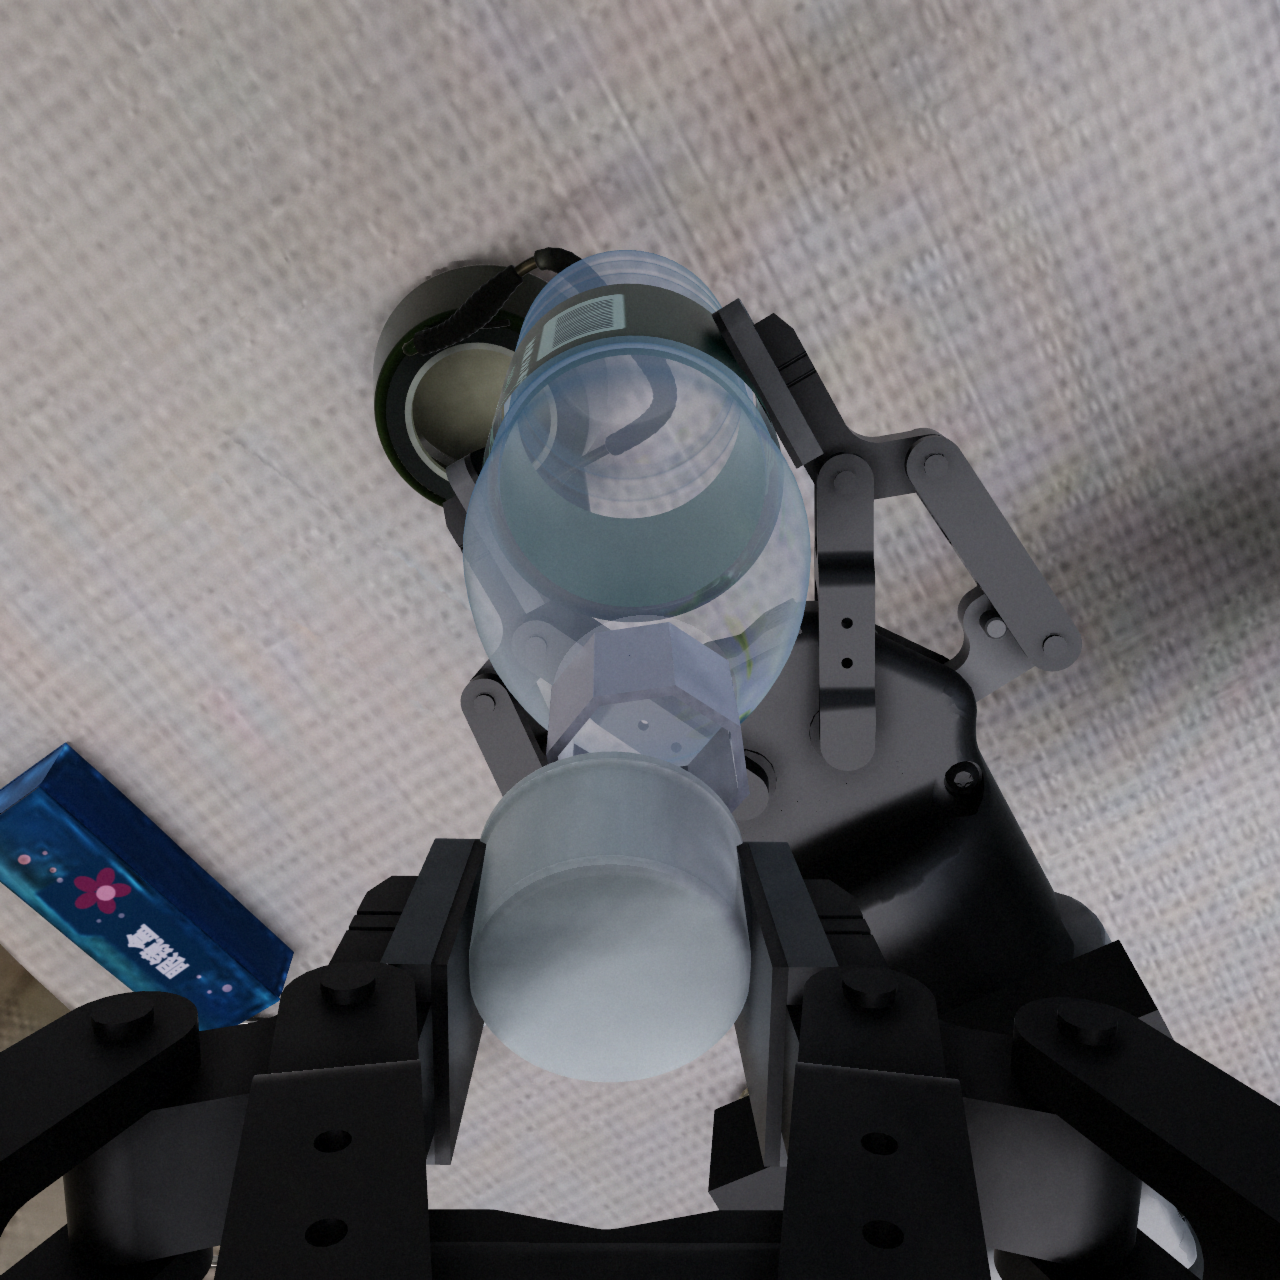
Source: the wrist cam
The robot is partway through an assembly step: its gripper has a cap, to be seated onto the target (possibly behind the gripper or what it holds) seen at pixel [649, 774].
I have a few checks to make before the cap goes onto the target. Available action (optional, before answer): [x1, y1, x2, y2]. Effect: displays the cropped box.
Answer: [340, 560, 860, 1080]
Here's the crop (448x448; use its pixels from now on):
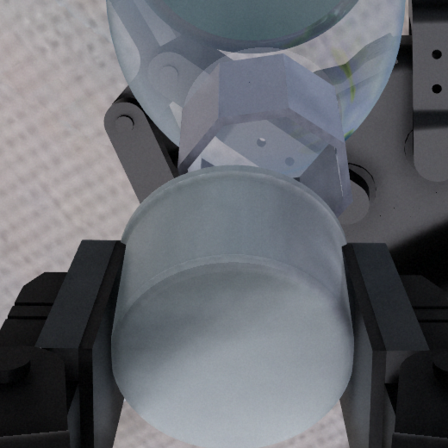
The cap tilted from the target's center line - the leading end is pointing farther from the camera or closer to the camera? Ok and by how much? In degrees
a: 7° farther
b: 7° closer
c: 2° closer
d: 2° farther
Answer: d
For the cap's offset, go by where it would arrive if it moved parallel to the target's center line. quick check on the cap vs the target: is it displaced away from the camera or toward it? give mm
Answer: away from the camera, 8.6 mm
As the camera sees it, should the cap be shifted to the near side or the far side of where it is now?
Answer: the near side
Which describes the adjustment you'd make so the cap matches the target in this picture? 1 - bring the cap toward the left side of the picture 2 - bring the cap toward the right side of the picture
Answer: 2
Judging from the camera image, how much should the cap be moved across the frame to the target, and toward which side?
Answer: 5.1 mm toward the right
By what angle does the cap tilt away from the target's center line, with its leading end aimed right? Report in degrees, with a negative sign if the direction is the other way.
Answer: 0
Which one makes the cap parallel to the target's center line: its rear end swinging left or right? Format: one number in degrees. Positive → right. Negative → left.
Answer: 0
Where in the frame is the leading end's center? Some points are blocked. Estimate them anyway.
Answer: (233, 262)
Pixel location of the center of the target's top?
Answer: (266, 185)
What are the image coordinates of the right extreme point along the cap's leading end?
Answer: (348, 260)
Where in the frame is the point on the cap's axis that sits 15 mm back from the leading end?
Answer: (233, 329)
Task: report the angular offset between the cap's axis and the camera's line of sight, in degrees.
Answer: 36
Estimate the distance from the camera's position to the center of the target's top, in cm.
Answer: 15.7 cm
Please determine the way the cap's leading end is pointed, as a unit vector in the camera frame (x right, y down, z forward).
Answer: [-0.01, -0.43, 0.90]
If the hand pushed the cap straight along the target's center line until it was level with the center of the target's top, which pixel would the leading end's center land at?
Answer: (233, 232)
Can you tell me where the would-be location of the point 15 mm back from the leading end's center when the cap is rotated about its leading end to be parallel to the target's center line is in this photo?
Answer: (233, 332)
